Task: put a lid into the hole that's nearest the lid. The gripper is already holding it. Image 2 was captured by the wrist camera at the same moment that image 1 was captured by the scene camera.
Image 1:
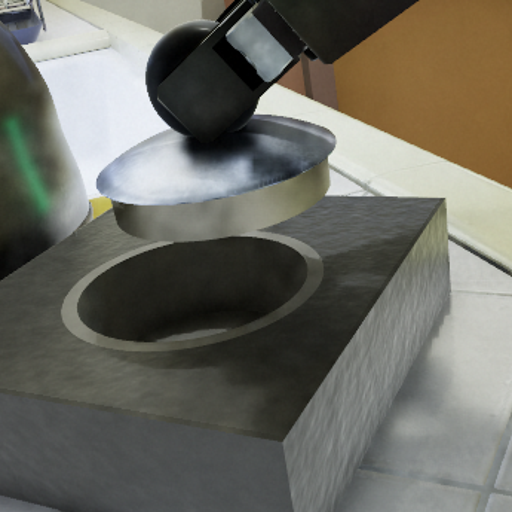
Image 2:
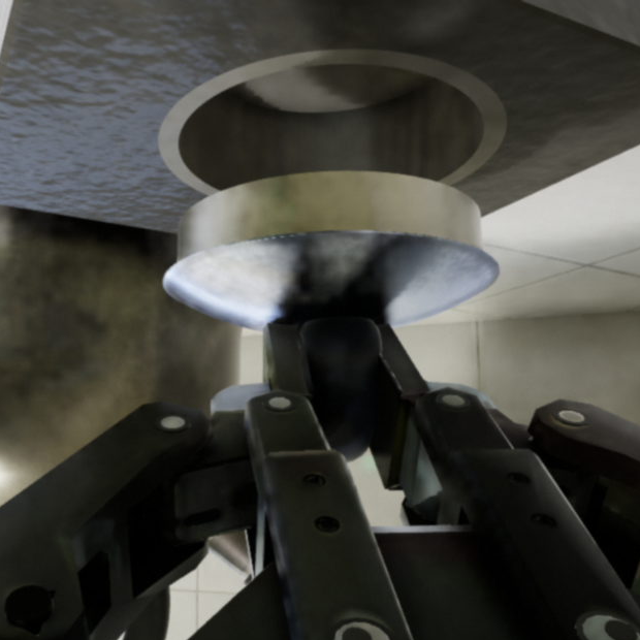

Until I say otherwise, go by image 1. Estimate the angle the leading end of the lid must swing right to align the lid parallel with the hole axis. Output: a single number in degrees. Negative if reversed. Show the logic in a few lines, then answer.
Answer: Leading end at (222, 196)
50 mm back along its center line: (191, 34)
If it were straight, that would be at (194, 33)
The difference has a component of 3.3 px left
At about 3.46 px/mm, that's 3.3 / 3.46 = 1.0 mm
Its back end leans asin(1.0 / 50) = 1° that way, so its leading end points right
So: -1
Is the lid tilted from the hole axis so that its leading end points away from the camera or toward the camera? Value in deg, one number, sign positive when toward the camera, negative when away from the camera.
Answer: 0
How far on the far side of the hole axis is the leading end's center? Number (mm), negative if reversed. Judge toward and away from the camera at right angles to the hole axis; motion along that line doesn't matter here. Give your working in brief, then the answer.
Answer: Image 1: leading end at (222, 196), hole at (192, 282)
Image 2: leading end at (325, 232), hole at (326, 150)
Let g be the gap along the axis, d the offset away from image 1's camera, and s the offset to the right in image 1
s ≈ 14.6 mm
In image 1 it looks 24.6 mm out along the axis: 0.91 g + 0.41 d - 0.01 s = 24.6
In image 2 it looks -0.5 mm across the axis (right is positive): -1.0 d - 0.01 s = -0.5
Solving: g = 27.0 mm, d = 0.4 mm
So: 0.4
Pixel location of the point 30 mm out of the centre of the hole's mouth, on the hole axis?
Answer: (175, 196)
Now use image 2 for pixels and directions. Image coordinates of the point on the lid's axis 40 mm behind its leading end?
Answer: (327, 404)
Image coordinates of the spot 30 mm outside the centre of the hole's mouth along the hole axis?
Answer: (327, 264)
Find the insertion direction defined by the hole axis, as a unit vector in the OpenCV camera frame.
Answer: [0.01, -0.99, 0.13]
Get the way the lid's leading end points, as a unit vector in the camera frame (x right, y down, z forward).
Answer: [0.00, -0.99, 0.11]
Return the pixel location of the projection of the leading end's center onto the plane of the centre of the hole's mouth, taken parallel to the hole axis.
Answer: (324, 121)
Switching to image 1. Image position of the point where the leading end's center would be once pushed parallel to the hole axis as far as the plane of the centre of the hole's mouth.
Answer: (236, 273)
